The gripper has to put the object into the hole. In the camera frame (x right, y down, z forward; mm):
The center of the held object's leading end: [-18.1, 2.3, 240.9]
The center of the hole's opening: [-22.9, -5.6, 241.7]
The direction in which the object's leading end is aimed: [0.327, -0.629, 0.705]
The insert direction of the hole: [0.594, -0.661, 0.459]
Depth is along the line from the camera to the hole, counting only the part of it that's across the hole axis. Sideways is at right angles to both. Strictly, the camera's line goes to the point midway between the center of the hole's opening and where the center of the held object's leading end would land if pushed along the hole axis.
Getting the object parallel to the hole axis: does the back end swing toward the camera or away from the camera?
away
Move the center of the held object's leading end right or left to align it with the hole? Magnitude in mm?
left, 8.8 mm
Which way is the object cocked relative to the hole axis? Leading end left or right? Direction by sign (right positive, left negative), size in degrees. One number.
-9
